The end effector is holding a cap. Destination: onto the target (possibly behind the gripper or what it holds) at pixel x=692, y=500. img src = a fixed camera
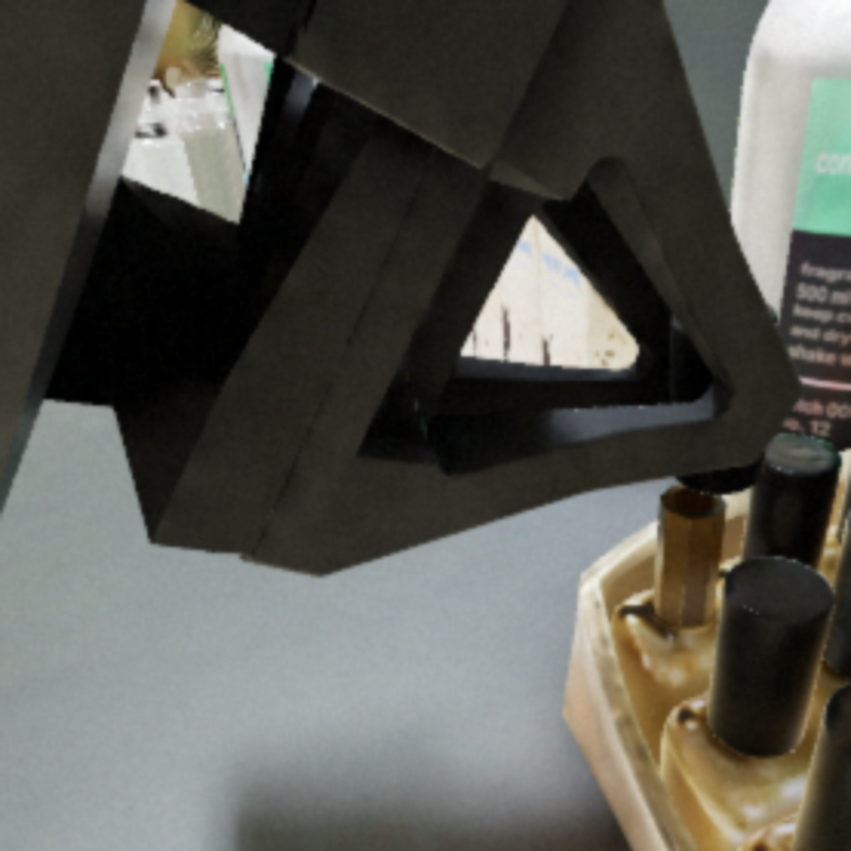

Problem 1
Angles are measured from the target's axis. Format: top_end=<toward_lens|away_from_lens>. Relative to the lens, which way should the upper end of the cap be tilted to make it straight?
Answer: top_end=away_from_lens
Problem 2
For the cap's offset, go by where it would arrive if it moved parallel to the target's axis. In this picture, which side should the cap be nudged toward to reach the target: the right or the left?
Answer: It should be nudged toward the left.
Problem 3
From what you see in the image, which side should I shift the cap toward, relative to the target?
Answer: The left
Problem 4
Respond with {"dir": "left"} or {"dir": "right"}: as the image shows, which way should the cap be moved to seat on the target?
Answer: {"dir": "left"}
